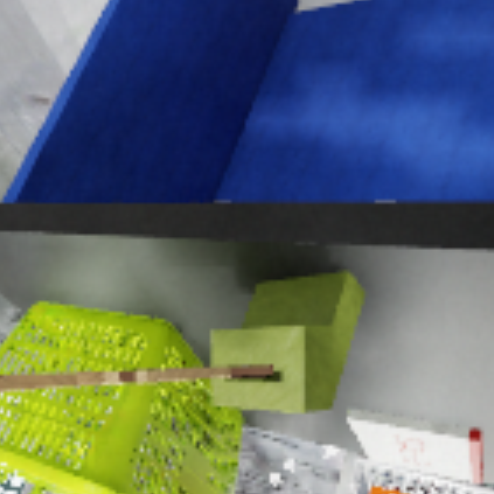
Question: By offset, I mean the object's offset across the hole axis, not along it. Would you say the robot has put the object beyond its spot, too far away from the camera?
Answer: Yes
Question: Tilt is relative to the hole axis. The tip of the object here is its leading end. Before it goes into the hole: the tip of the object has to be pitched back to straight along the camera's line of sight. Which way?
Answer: Toward the lens
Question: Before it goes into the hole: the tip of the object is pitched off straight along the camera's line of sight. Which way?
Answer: Away from the lens
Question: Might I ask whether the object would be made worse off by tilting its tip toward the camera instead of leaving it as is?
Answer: No
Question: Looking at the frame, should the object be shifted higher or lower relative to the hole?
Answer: Lower
